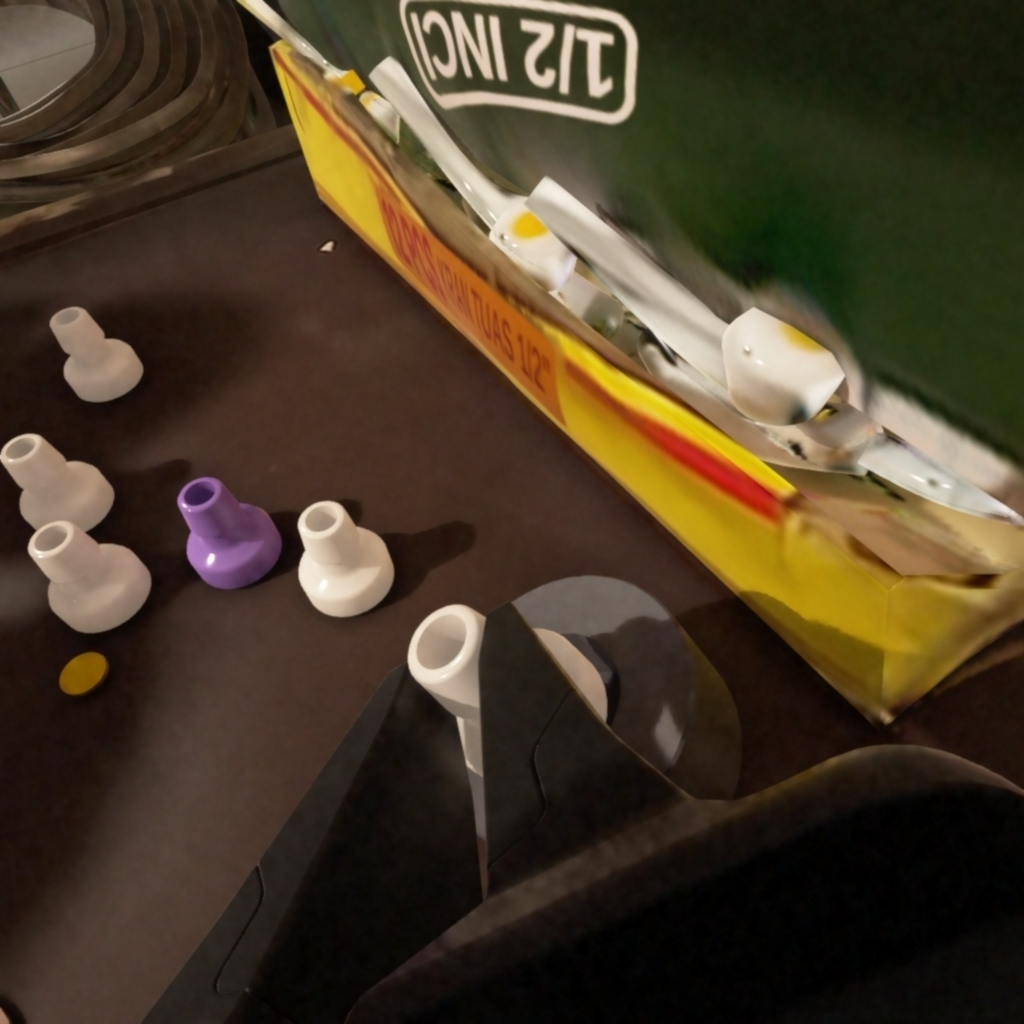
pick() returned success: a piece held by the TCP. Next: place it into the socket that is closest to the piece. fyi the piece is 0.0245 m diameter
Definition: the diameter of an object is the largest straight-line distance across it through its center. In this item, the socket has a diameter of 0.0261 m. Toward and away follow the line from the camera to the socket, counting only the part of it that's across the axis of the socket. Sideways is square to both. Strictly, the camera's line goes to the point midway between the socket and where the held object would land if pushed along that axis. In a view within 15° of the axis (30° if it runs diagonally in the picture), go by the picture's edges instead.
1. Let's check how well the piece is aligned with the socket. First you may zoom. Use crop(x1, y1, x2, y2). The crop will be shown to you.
crop(390, 630, 760, 1000)
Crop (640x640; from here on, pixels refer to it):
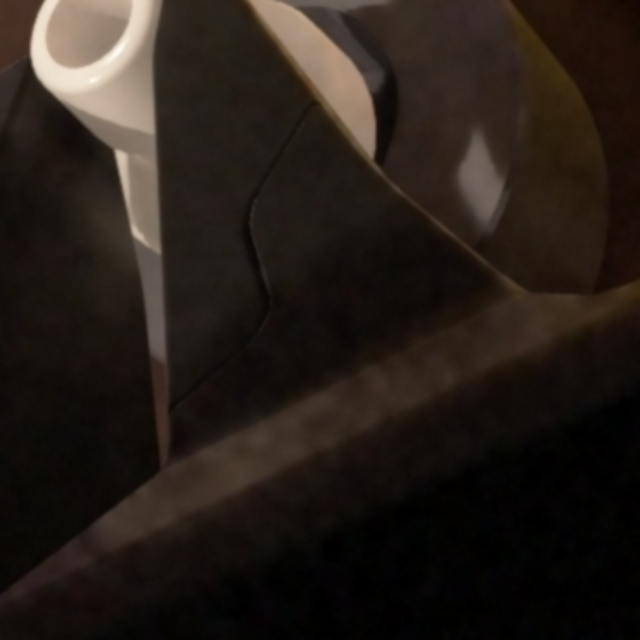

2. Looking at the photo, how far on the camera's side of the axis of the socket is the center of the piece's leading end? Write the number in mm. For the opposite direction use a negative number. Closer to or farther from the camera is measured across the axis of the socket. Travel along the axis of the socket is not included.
7.3

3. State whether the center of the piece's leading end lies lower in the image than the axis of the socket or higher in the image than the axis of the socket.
Lower

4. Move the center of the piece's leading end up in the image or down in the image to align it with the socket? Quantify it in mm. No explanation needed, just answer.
Up, 4.0 mm

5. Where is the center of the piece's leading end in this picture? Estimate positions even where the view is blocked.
[259, 153]

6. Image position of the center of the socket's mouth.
[282, 119]

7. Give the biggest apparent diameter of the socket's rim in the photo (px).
255 px

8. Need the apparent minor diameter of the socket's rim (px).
202 px

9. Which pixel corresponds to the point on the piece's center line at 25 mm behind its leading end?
[111, 37]

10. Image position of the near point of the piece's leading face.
[348, 227]

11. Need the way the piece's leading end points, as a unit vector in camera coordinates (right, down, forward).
[0.51, 0.56, 0.65]

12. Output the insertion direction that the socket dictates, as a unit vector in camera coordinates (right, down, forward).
[0.52, 0.57, 0.64]

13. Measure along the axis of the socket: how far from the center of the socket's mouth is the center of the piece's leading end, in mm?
9.1 mm

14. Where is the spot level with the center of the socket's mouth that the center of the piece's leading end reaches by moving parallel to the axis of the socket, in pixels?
[304, 188]

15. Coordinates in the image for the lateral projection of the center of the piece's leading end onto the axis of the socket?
[237, 82]

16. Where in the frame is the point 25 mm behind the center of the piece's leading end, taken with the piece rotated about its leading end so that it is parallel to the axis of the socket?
[107, 36]

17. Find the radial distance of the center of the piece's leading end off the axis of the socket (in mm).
8.3 mm
